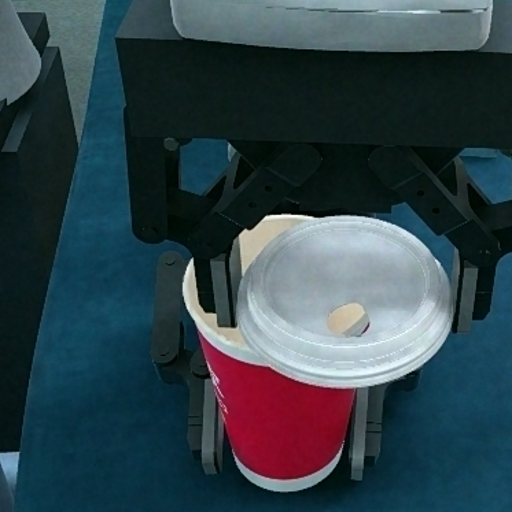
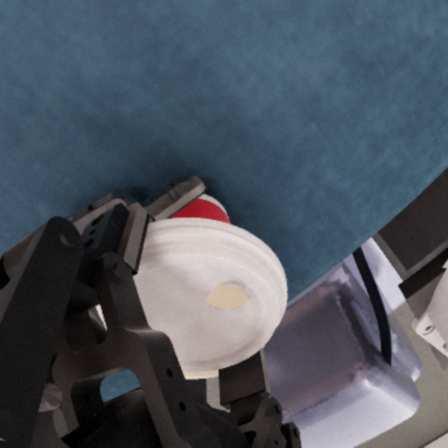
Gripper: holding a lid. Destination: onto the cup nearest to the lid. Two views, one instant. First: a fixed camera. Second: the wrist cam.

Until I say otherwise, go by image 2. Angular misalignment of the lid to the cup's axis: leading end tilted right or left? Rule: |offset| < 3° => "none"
none

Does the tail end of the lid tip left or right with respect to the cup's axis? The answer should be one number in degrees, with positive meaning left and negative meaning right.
0

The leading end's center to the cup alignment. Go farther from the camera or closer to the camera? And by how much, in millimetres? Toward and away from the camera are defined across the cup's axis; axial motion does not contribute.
Farther, 31.2 mm

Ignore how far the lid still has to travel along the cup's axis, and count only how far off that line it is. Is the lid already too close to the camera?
Yes
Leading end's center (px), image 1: (345, 303)
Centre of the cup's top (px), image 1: (284, 277)
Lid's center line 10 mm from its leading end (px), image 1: (346, 284)
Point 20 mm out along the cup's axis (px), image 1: (283, 240)
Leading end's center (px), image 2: (190, 299)
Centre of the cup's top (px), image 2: (189, 336)
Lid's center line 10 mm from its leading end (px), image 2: (189, 316)
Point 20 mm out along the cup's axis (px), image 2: (188, 368)
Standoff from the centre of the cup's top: 5.3 mm
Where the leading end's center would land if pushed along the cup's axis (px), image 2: (190, 291)
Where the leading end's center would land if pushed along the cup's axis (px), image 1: (345, 312)

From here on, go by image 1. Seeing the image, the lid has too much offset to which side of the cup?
The right

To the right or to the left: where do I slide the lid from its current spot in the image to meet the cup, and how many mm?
To the left, 24.1 mm
